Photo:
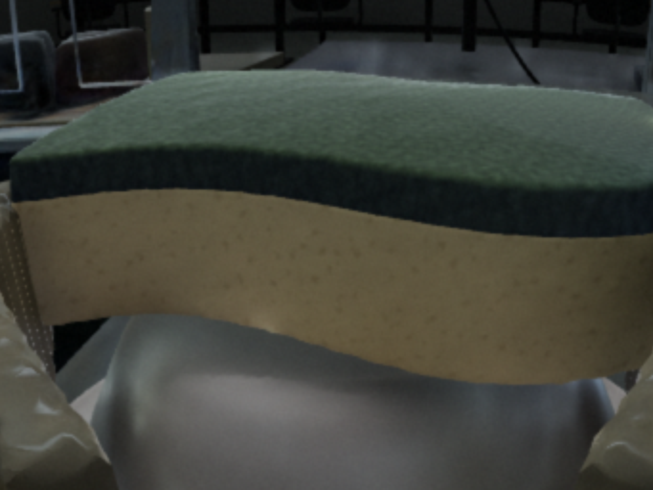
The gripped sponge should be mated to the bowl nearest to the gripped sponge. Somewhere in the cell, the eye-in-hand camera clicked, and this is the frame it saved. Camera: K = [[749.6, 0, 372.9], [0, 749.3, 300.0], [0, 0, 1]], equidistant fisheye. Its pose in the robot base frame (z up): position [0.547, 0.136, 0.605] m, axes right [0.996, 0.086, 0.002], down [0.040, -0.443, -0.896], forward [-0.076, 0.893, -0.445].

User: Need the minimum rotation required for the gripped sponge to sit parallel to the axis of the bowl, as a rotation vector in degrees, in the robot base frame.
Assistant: [0, 0, 0]

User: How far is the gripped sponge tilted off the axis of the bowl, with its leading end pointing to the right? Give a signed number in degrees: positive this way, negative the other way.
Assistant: 0

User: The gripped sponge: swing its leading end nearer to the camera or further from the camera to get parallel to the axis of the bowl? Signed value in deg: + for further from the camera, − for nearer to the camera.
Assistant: 0

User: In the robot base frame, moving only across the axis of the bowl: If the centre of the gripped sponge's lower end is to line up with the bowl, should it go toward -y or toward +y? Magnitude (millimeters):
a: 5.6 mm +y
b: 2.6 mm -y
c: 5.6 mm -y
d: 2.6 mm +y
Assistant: c

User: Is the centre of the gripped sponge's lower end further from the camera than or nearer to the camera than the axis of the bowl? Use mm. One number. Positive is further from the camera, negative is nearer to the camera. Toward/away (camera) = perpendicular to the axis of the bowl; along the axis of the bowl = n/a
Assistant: 5.6

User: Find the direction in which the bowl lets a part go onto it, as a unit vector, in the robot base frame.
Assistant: [0.00, 0.00, -1.00]

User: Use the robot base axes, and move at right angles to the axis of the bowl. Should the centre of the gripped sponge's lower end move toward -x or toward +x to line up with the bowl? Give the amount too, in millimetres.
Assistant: +x, 0.4 mm
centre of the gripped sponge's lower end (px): (350, 265)
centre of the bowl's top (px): (349, 288)
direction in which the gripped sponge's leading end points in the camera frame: [-0.01, 0.90, 0.44]
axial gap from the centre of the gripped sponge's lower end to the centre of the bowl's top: 2.1 mm
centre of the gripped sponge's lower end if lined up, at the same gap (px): (349, 277)
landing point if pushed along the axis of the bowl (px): (351, 275)
